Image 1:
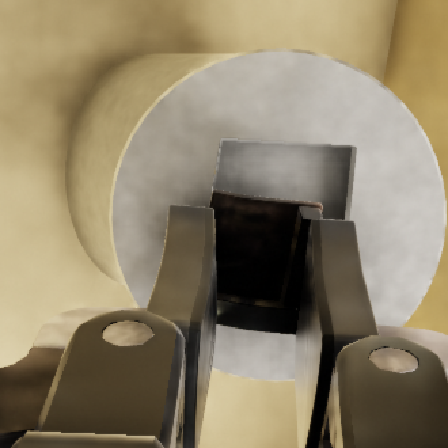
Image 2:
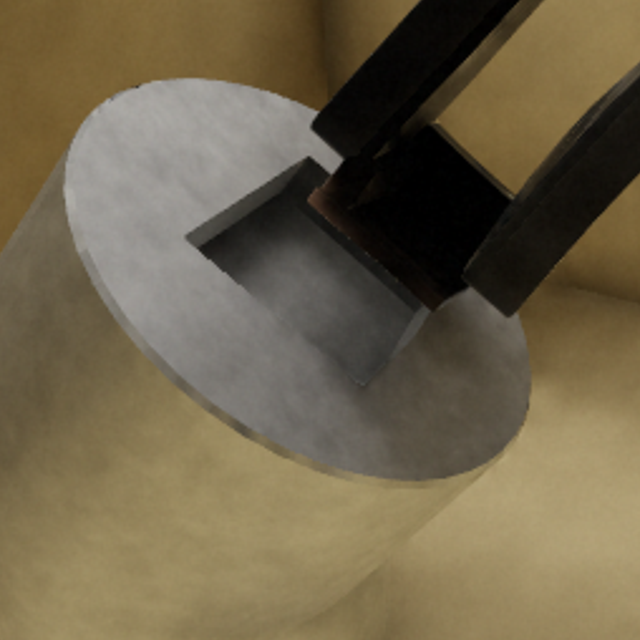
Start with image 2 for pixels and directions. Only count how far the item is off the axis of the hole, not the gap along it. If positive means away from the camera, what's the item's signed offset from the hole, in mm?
+4.9 mm

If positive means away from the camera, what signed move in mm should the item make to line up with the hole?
-4.9 mm

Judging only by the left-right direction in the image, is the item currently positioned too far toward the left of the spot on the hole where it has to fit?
No

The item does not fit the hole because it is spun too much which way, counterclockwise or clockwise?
clockwise

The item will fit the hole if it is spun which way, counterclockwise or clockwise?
counterclockwise

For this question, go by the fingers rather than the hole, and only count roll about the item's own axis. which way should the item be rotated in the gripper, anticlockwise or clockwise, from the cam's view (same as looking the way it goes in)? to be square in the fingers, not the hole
anticlockwise

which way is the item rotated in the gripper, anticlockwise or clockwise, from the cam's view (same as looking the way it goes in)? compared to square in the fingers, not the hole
clockwise

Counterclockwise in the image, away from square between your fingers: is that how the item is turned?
No

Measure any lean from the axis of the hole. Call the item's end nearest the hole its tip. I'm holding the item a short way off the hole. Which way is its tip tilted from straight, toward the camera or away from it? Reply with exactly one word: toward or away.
toward

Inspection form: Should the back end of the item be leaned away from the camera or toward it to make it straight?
The back end should be leaned 12° toward the camera.
